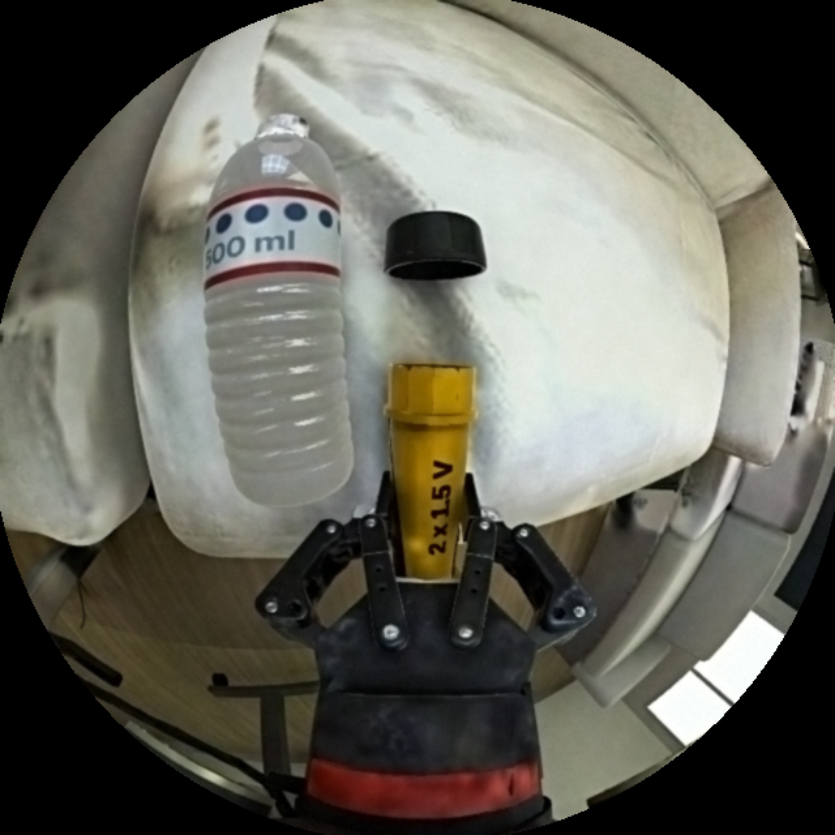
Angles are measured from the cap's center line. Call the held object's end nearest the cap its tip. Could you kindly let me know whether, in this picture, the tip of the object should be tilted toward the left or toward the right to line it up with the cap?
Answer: The tip should be tilted toward the left.
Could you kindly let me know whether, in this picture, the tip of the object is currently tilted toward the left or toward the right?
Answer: The tip is tilted toward the right.
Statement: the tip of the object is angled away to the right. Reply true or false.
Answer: true
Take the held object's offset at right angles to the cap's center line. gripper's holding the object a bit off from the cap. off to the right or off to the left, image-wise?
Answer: to the left
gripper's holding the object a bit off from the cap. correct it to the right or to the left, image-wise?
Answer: to the right
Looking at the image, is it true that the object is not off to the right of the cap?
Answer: Yes
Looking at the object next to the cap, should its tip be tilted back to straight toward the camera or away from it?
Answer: Its tip should be tilted back toward the camera.
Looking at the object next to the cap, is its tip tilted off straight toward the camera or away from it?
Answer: Its tip is tilted off away from the camera.
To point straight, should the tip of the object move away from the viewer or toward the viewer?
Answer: toward
